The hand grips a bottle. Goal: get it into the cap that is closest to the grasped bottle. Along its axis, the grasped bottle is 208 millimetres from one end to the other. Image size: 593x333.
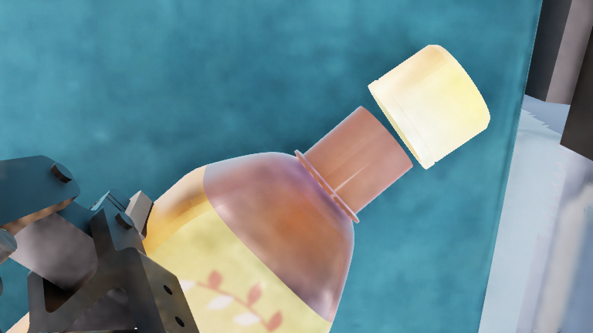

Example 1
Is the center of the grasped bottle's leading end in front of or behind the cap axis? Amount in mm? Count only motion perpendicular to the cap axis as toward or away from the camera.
Unclear from this view: probably between 4 mm in front and 22 mm behind. I'd look again from closer, or from another side.
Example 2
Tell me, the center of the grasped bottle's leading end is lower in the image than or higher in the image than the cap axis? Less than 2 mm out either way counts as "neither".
neither
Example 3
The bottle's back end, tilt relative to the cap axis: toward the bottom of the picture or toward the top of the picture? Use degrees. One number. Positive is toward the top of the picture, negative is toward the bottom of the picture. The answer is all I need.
-7
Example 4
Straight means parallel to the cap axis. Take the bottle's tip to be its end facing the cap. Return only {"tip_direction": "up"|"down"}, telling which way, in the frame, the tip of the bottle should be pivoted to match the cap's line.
{"tip_direction": "down"}
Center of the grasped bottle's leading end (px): (386, 136)
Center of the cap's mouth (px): (396, 127)
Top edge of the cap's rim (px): (372, 92)
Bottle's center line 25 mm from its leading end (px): (325, 188)
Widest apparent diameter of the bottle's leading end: 80 px
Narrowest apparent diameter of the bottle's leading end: 9 px
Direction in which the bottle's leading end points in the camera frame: [0.75, -0.66, -0.05]
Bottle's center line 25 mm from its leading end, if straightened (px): (320, 180)
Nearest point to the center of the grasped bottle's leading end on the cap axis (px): (385, 135)
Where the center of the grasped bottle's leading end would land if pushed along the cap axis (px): (397, 128)
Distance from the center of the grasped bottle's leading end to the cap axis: 2 mm
